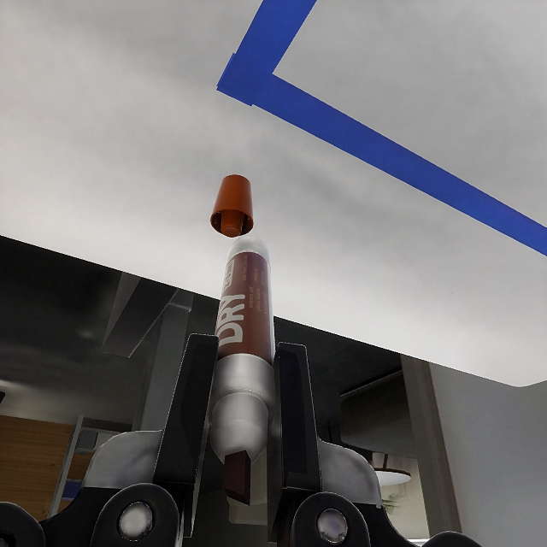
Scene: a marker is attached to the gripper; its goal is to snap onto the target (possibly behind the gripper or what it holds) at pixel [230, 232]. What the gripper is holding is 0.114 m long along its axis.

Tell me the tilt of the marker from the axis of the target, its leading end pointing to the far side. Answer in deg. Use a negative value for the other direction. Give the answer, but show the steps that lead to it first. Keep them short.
If it were straight, the marker would be seen about 54° from end-on
It's seen about 23° from end-on
Its rear end leans 54 - 23 = 31° to the near side, so its leading end points to the far side
Final answer: 31

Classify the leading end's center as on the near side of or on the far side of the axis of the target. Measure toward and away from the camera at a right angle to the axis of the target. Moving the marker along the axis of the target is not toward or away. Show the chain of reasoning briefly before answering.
Leading end at (248, 255), target at (230, 232)
Gap along the axis ≈ 10.4 mm
Pushed straight on, it lands at (250, 236)
Its miss has a component of 2.1 px to the far side
Scale that way ≈ 1.44 px/mm
Offset = 2.1 / 1.44 = 1.5 mm
Final answer: Far side

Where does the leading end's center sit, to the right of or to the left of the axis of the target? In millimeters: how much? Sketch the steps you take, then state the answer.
Leading end at (248, 255), target at (230, 232)
Gap along the axis ≈ 10.4 mm
Pushed straight on, it lands at (250, 236)
Its miss has a component of 19.7 px right
Scale that way ≈ 2.3 px/mm
Offset = 19.7 / 2.3 = 8.6 mm
Final answer: 8.6 mm right
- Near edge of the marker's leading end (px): (251, 235)
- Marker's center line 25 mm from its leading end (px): (247, 281)
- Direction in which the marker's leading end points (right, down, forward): [-0.03, -0.43, 0.90]
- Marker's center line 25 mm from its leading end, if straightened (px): (245, 306)
